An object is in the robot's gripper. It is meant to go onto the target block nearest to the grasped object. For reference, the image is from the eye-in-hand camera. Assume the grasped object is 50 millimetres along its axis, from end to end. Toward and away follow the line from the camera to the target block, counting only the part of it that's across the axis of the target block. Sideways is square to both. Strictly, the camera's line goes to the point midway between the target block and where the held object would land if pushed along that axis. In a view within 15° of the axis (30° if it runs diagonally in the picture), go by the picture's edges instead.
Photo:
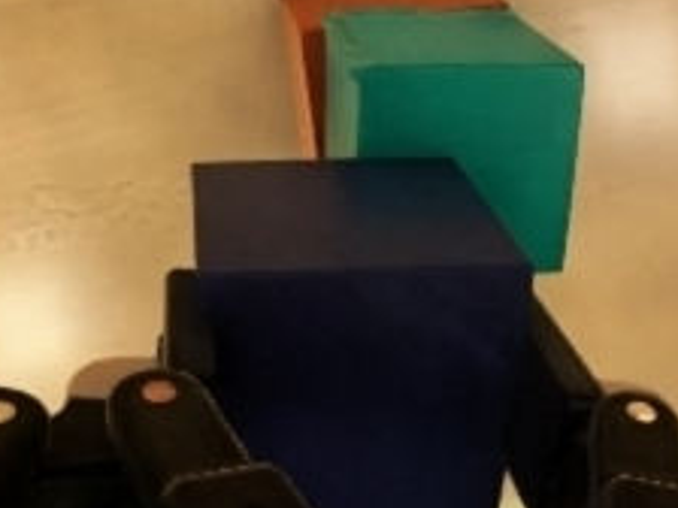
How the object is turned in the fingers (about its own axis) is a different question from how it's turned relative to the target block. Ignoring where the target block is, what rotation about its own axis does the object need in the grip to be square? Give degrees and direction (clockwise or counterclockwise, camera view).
5.6° clockwise
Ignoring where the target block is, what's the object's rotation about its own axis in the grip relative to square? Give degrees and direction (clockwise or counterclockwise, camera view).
5.6° counterclockwise
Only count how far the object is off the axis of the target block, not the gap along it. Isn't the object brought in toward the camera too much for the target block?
No
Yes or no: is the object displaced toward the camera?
No
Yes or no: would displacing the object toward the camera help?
Yes
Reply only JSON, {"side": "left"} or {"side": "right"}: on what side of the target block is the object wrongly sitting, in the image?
{"side": "left"}
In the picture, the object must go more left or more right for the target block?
More right
